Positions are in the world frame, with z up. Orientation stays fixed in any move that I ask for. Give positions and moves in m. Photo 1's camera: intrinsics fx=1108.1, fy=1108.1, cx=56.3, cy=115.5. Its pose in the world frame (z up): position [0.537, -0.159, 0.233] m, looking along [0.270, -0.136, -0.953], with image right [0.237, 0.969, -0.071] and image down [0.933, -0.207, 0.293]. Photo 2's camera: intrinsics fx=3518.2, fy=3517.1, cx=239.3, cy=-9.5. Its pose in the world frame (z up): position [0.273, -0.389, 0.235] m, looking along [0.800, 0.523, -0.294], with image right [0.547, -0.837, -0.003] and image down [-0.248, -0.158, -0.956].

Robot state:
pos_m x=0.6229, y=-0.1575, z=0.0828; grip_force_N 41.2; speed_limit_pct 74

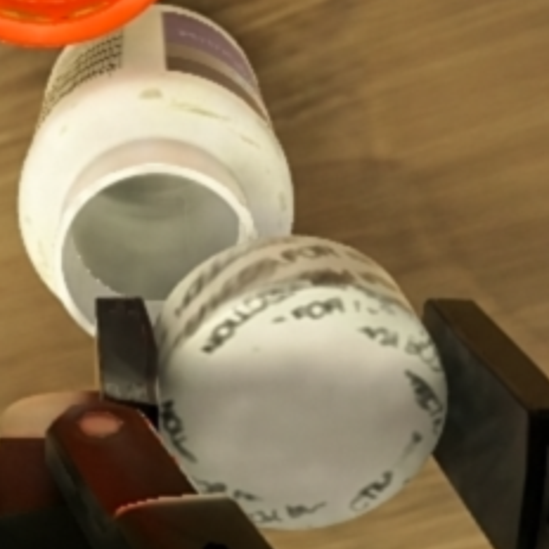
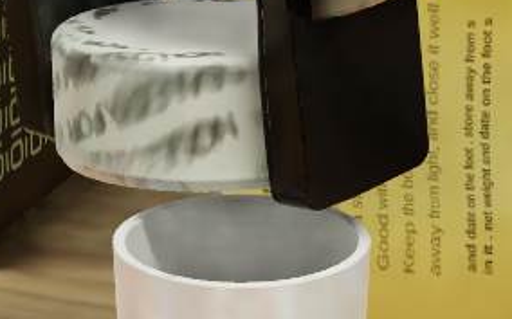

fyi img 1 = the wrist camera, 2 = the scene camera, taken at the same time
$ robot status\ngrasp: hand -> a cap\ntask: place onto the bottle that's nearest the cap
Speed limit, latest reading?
74%

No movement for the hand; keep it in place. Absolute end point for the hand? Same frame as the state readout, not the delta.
x=0.6229, y=-0.1575, z=0.0828
